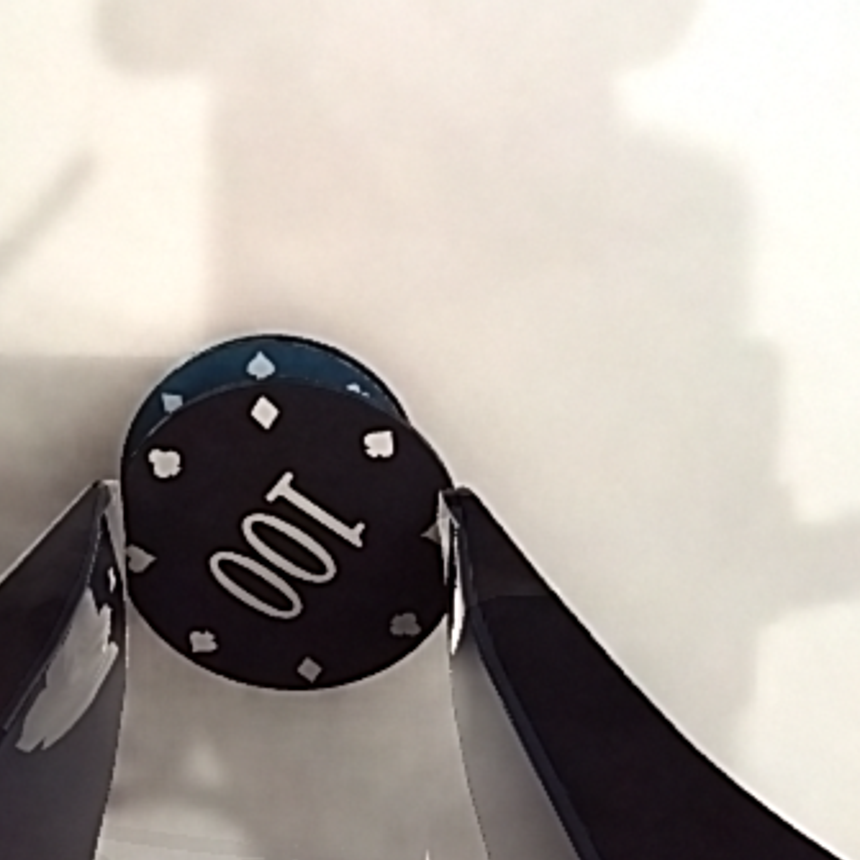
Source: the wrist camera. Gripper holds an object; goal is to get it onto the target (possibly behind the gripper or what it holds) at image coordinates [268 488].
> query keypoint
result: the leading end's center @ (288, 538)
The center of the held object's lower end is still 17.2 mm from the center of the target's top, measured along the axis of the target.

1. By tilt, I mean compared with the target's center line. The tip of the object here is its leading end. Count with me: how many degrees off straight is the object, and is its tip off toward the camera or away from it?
6 degrees, toward the camera.
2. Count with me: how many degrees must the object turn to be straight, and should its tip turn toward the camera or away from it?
6 degrees, away from the camera.
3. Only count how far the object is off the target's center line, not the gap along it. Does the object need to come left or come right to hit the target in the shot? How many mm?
Left, 3.5 mm
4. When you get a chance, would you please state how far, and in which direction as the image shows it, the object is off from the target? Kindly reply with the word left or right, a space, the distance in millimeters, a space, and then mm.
right 3.5 mm
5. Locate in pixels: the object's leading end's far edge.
(258, 673)
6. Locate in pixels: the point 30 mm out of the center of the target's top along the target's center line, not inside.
(246, 573)
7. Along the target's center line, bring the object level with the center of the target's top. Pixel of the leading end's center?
(295, 493)
